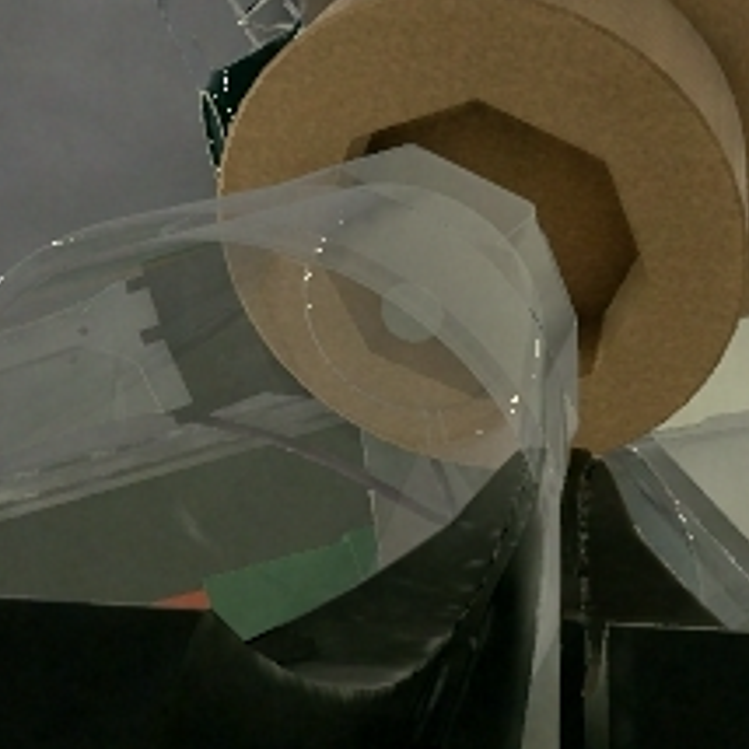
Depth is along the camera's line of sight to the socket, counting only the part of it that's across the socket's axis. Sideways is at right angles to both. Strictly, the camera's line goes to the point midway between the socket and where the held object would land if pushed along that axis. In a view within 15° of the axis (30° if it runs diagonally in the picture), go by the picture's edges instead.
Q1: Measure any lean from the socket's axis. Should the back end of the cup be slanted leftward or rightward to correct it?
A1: It should be slanted rightward.

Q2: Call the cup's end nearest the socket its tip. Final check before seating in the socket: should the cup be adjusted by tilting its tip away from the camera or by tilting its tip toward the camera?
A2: It should be adjusted by tilting its tip 10° toward the camera.

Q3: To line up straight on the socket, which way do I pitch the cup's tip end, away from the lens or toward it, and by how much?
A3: Toward the lens, 10°

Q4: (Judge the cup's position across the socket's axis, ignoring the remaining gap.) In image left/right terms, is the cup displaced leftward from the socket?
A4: Yes
